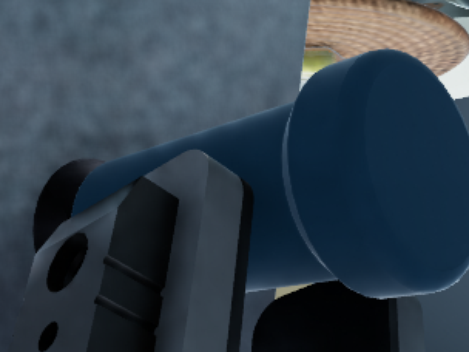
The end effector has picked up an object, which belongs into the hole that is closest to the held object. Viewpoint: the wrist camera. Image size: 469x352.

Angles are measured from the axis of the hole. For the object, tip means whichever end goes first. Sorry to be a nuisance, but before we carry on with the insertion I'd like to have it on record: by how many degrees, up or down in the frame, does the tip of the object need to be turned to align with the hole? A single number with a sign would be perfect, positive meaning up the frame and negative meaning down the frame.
+3°

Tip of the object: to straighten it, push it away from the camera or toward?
Toward

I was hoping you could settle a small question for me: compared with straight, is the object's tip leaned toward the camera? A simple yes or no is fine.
No

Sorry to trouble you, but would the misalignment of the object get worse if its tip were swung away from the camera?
Yes
